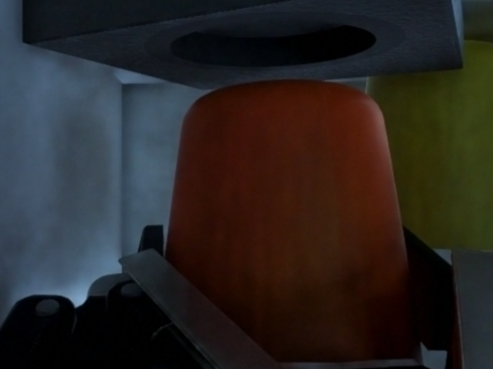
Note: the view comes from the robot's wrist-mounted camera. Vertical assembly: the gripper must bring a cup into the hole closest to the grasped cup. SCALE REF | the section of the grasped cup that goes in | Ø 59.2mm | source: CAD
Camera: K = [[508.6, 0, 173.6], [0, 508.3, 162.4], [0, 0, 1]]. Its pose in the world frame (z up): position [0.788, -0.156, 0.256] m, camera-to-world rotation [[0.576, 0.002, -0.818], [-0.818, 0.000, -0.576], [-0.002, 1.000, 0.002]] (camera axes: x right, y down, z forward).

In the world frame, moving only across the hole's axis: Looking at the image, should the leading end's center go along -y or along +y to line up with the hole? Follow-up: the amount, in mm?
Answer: +y, 4.6 mm

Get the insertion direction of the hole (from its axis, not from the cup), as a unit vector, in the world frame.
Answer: [0.00, 0.00, -1.00]

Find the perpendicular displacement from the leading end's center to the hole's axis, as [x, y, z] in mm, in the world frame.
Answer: [0.4, 4.6, 0.0]

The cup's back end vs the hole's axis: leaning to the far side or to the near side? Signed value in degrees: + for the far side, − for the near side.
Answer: -5.1

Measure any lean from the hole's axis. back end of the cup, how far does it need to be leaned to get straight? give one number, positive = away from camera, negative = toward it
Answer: +5.1°

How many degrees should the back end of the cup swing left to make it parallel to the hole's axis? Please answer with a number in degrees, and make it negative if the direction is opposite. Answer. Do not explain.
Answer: +0.8

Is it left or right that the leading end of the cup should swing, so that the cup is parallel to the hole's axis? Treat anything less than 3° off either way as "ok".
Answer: ok

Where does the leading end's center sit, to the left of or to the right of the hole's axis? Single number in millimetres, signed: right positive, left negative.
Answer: +2.9

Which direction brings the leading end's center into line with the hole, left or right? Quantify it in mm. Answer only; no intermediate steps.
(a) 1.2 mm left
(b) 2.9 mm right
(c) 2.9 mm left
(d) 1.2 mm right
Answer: c

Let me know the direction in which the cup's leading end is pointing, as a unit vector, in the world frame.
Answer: [-0.07, -0.06, -1.00]

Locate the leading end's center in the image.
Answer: [278, 95]

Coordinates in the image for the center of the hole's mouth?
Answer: [268, 48]

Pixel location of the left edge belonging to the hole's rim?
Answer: [170, 52]

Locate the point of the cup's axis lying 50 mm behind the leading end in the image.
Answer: [280, 261]

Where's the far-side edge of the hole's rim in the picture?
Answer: [269, 66]

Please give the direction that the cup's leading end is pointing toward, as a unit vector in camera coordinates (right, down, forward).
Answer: [0.01, -1.00, 0.09]

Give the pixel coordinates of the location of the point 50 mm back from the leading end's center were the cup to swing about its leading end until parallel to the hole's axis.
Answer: [278, 259]

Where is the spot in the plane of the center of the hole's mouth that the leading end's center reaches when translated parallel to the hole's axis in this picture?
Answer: [278, 50]
